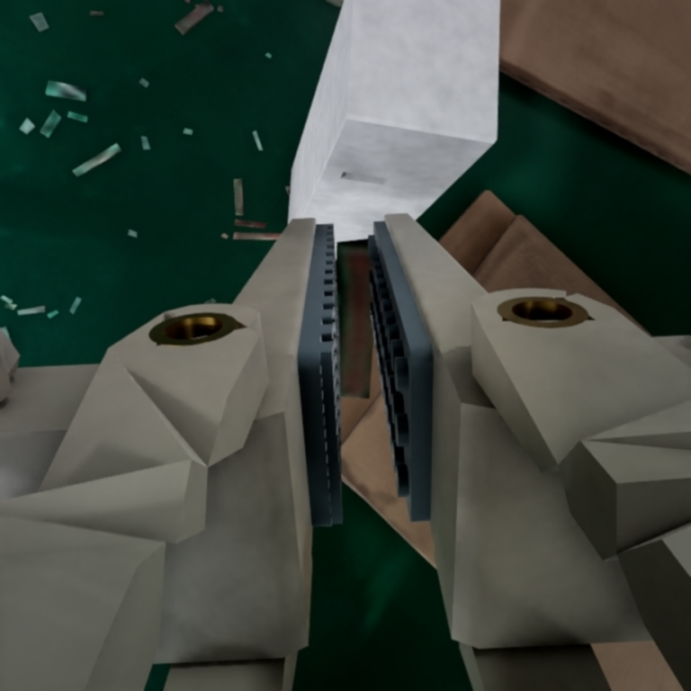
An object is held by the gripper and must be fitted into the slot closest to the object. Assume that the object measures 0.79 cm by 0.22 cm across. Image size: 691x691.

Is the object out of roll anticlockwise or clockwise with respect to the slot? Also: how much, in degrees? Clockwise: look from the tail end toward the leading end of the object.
anticlockwise, 12 degrees

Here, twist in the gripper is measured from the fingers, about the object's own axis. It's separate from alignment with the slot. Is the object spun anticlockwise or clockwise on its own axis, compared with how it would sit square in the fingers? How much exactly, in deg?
clockwise, 1 degree

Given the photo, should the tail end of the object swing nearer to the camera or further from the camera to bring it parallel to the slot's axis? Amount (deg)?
nearer, 6 degrees

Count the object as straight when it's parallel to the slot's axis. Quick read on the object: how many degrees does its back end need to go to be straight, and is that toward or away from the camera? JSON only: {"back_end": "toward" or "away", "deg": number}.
{"back_end": "toward", "deg": 6}

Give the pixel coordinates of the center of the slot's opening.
(364, 178)

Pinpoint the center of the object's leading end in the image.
(358, 237)

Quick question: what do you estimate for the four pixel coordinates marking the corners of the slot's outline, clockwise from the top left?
(343, 171), (388, 178), (384, 184), (339, 178)

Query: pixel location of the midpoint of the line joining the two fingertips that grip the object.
(352, 278)

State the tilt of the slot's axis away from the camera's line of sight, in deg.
66 degrees

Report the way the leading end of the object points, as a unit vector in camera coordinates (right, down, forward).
[0.05, -1.00, 0.03]

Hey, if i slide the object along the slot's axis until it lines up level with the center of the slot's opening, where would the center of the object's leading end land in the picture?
(361, 178)

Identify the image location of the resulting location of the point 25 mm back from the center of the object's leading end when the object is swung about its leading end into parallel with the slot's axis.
(351, 372)
